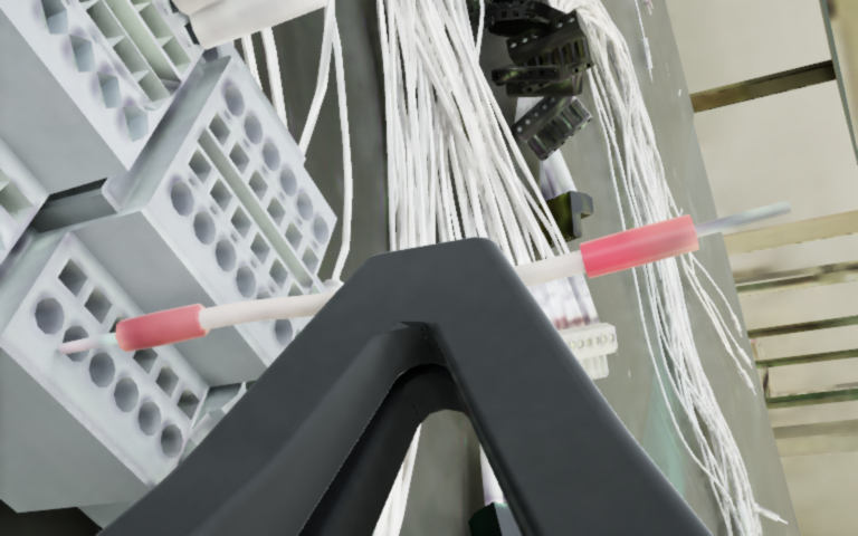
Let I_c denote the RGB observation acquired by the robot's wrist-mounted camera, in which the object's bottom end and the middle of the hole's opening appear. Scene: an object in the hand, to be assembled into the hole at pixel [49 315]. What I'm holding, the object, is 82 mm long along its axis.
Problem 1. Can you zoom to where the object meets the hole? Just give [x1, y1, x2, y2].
[0, 176, 360, 536]
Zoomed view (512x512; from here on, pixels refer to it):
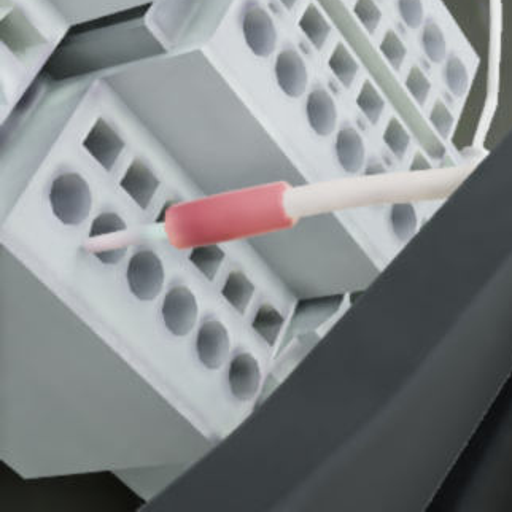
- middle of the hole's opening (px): [70, 198]
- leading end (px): [87, 246]
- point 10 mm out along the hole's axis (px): [163, 177]
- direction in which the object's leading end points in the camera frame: [-0.96, 0.19, 0.21]
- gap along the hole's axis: 1.0 mm
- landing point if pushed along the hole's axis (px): [79, 247]

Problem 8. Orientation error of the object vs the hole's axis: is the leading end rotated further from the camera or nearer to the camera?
nearer
